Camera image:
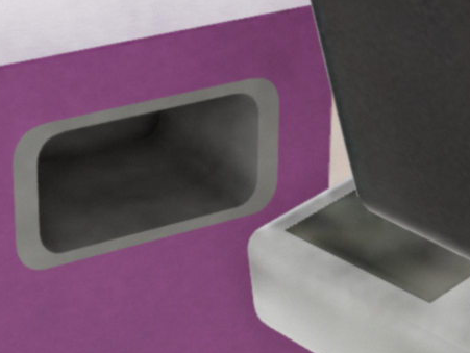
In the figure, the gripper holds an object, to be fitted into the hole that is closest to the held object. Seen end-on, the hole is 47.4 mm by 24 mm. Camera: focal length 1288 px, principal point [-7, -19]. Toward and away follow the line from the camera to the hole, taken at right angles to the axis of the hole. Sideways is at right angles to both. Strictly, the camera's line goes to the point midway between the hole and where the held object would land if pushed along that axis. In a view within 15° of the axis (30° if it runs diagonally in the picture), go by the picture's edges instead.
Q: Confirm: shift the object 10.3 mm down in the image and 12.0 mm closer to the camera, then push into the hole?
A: No. Tilt the object's tail end 7° down in the image and 6° closer to the camera, pivoting on its leading end. Roll it 8° clockwise, as seen from its tail end. Then make that move, and slide it straight in.
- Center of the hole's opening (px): [152, 171]
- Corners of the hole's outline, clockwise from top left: [36, 137], [259, 88], [257, 201], [40, 258]
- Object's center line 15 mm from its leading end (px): [401, 258]
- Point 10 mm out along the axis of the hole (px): [180, 192]
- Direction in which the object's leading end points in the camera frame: [-0.54, -0.21, 0.81]
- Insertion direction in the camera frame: [-0.41, -0.25, 0.88]
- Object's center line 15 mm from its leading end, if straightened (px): [390, 263]
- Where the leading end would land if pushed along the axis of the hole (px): [223, 154]
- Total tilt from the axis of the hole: 9°
